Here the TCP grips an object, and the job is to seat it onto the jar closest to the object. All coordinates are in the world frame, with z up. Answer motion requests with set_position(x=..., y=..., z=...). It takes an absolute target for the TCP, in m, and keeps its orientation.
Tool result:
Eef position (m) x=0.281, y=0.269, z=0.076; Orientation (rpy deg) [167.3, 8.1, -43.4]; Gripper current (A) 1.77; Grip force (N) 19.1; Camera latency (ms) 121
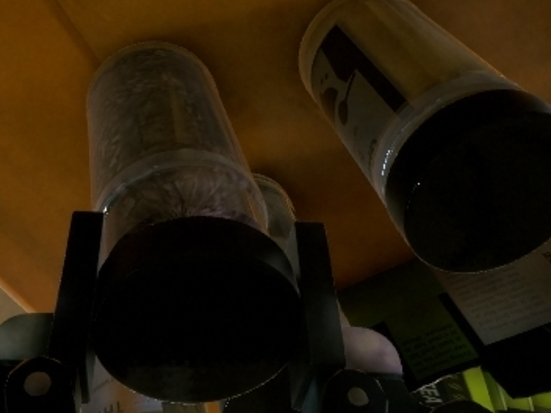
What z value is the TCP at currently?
0.076 m
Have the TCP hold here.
set_position(x=0.281, y=0.269, z=0.076)
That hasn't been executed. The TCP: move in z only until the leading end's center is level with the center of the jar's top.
set_position(x=0.281, y=0.269, z=0.058)
